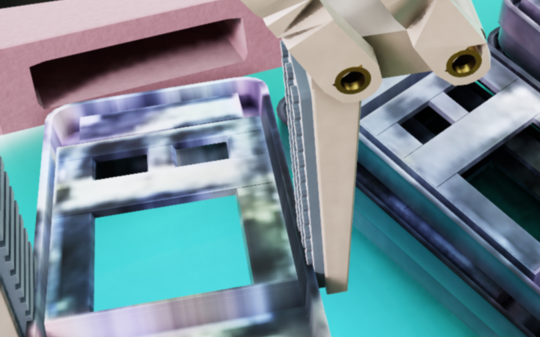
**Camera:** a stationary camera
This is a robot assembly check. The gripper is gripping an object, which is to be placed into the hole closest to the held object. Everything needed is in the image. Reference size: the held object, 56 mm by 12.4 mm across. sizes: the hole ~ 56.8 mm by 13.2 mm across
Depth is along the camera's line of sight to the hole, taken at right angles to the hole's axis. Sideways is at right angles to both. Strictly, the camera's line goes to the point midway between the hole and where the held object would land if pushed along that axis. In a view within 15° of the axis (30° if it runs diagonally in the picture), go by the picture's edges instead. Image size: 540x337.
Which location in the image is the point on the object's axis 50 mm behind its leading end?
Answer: (168, 213)

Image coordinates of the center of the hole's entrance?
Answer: (142, 62)

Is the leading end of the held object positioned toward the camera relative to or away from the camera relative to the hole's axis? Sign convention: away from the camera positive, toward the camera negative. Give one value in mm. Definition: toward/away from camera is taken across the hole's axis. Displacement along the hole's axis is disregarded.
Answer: 8.9

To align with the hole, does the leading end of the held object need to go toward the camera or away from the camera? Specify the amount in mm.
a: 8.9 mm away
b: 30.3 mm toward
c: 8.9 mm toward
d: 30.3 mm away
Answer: c

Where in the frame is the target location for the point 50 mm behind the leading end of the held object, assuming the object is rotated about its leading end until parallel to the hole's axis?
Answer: (208, 201)

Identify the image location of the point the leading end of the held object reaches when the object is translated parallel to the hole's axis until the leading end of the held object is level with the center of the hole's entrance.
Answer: (150, 92)

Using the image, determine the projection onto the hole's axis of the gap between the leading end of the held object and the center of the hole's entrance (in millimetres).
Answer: 11.4 mm

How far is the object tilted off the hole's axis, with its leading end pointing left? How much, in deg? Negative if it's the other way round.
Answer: -11

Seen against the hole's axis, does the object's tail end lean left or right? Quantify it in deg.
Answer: Left, 11°

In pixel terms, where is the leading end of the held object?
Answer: (159, 109)

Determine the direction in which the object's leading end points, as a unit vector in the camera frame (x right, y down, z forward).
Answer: [-0.17, -0.48, 0.86]
